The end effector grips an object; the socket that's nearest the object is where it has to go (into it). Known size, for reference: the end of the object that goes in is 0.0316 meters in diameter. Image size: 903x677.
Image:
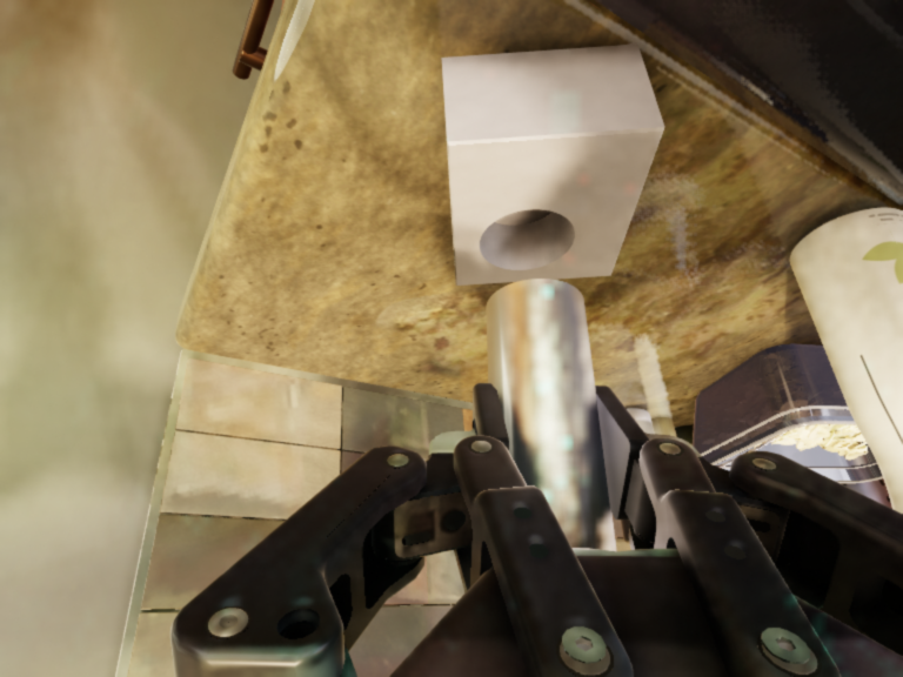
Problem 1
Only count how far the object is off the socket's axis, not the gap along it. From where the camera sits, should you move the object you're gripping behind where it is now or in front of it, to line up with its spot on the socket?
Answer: Behind
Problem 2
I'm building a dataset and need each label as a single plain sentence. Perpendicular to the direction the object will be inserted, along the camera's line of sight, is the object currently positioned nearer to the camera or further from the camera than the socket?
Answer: It is positioned nearer to the camera.
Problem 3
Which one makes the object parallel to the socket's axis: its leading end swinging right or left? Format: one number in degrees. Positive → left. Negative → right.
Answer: 3
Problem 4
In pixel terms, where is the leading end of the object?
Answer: [534, 304]
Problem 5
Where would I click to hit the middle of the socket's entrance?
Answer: [526, 242]
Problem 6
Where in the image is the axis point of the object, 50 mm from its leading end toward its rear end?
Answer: [546, 456]
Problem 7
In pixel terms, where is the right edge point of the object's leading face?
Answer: [583, 299]
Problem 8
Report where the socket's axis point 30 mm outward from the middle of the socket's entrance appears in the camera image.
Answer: [536, 310]
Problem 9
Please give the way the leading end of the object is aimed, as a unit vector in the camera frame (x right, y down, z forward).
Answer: [0.00, -0.88, 0.47]
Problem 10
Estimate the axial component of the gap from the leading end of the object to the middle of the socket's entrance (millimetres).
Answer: 36 mm
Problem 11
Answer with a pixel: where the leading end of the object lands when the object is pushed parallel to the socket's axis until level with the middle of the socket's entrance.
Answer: [522, 218]
